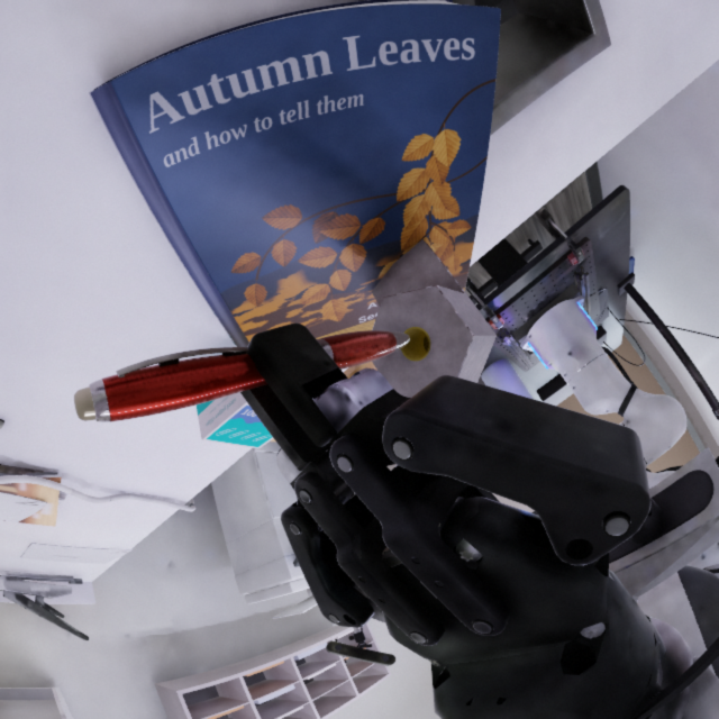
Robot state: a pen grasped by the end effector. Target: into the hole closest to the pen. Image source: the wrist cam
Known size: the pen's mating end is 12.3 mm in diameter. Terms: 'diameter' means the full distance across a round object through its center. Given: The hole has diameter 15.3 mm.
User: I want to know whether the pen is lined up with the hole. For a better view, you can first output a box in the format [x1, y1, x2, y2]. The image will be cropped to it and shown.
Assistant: [330, 290, 460, 420]
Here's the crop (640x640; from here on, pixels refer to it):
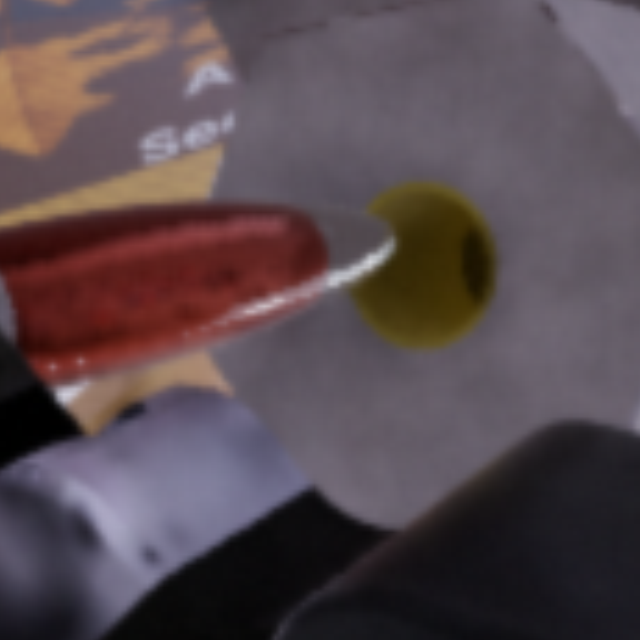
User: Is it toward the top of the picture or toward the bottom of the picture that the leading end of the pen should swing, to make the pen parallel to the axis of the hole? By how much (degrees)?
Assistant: Down, 5°
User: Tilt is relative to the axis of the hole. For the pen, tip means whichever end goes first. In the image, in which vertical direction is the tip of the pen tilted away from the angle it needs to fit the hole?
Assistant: Up
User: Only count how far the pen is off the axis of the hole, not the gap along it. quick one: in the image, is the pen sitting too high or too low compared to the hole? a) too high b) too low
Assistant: a
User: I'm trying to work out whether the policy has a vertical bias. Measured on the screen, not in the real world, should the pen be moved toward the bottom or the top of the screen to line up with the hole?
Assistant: Bottom
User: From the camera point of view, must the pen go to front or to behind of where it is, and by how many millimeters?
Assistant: To behind, 2.3 mm
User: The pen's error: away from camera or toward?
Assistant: Toward the camera.
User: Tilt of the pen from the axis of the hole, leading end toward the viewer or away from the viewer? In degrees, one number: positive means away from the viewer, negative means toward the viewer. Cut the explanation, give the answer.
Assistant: -6
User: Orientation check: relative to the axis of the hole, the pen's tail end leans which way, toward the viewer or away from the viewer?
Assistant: Away
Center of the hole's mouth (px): [420, 266]
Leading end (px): [381, 239]
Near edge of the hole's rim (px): [489, 263]
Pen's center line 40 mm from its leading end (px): [86, 296]
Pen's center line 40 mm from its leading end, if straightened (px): [127, 246]
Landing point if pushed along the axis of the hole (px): [440, 237]
